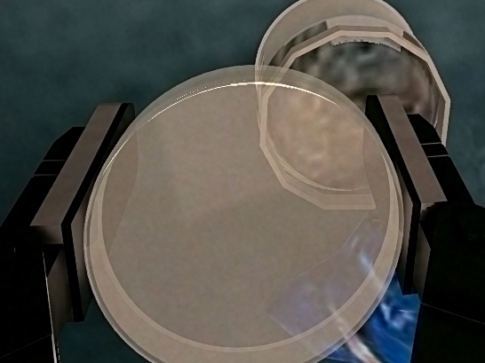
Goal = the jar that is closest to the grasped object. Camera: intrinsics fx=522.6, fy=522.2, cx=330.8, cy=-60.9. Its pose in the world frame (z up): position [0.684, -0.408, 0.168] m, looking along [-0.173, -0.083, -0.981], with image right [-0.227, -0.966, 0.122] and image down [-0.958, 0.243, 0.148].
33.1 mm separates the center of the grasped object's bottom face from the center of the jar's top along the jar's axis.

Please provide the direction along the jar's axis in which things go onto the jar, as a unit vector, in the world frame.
[0.00, 0.00, -1.00]
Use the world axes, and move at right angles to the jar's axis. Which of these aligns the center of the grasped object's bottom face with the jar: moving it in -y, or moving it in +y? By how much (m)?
-y, 0.0262 m
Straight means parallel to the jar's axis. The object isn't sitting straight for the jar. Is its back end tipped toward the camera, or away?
Toward
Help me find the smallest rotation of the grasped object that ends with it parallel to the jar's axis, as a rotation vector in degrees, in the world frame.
[-1, -5, 0]
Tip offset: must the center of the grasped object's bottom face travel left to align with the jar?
No
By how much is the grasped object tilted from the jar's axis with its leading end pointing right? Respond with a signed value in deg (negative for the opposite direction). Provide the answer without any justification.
-1
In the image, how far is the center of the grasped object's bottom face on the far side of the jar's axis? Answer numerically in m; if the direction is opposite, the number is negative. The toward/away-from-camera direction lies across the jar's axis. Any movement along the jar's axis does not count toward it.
-0.0042
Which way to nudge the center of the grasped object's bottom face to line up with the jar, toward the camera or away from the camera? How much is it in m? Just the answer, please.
Away, 0.0042 m
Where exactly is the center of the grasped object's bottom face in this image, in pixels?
(250, 210)
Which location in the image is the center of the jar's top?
(356, 122)
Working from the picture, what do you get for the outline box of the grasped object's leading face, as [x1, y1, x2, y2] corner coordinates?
[96, 65, 394, 352]
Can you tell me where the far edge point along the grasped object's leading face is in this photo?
(273, 347)
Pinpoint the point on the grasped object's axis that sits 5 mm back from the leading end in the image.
(250, 225)
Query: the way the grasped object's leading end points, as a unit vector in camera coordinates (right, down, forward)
[-0.12, -0.05, 0.99]
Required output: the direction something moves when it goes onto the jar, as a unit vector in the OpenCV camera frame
[-0.12, -0.15, 0.98]
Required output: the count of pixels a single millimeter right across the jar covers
3.7
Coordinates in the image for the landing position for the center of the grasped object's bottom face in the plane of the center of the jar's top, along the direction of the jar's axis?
(254, 126)
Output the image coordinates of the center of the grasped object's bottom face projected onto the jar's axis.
(384, 202)
